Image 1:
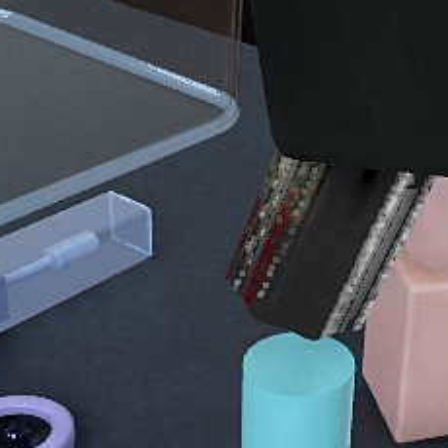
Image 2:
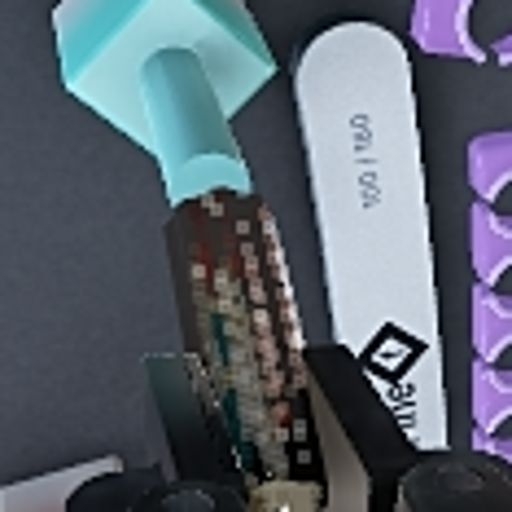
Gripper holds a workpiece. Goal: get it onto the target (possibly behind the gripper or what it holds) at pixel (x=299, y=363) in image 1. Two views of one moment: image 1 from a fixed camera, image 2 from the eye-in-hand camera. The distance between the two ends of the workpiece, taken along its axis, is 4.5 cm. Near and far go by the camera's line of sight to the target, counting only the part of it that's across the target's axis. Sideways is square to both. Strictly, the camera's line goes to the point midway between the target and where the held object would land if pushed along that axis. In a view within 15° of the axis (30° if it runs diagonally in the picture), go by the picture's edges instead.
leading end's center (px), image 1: [300, 285]
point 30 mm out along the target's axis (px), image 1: [309, 107]
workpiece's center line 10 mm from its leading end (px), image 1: [332, 214]
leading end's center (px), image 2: [218, 224]
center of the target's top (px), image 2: [210, 190]
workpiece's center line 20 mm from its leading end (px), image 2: [243, 341]
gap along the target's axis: 10.1 mm
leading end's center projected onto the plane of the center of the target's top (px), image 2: [207, 190]
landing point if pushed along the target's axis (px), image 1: [297, 364]
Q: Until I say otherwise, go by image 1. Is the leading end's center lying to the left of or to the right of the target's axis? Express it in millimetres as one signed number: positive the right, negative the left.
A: -0.2
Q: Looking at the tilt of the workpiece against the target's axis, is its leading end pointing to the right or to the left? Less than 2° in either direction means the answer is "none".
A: left
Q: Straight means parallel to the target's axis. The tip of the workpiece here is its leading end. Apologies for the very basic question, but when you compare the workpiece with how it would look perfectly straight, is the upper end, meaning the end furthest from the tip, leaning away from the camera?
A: No
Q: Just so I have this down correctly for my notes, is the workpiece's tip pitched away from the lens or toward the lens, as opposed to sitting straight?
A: Away
